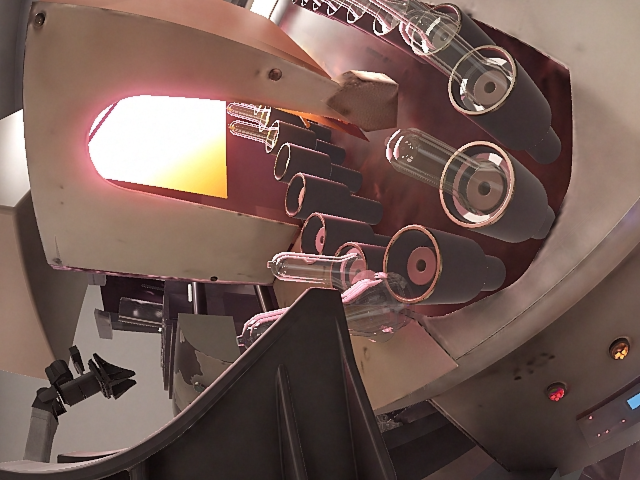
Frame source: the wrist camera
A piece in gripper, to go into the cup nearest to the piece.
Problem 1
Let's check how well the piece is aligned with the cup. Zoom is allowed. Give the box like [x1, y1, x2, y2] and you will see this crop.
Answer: [110, 120, 460, 470]
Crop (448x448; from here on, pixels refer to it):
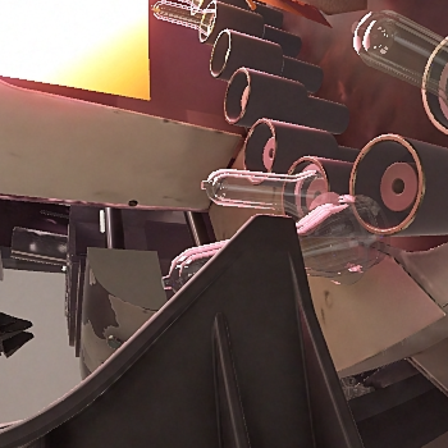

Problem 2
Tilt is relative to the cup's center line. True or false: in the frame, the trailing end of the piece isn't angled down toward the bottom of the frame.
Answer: False

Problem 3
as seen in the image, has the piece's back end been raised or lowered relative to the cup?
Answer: it's been lowered.

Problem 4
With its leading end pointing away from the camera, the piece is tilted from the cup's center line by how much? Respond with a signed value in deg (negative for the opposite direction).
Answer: -1.4

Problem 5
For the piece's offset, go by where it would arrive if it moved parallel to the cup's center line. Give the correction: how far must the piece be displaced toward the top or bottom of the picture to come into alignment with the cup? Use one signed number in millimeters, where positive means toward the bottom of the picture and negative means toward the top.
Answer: -17 mm

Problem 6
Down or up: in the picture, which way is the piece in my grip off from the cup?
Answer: down

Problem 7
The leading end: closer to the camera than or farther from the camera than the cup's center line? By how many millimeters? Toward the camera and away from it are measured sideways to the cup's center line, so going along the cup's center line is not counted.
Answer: Closer, 4 mm

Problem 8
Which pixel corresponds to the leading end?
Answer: [364, 230]

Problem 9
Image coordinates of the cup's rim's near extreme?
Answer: [418, 184]

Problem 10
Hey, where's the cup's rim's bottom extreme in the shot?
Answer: [379, 229]

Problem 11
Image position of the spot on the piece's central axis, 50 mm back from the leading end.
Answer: [231, 267]

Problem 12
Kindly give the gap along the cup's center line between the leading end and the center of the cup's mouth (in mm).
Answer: 13 mm

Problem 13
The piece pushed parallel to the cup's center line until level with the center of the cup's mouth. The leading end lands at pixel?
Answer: [388, 230]

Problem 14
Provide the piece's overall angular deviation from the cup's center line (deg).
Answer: 13.6°
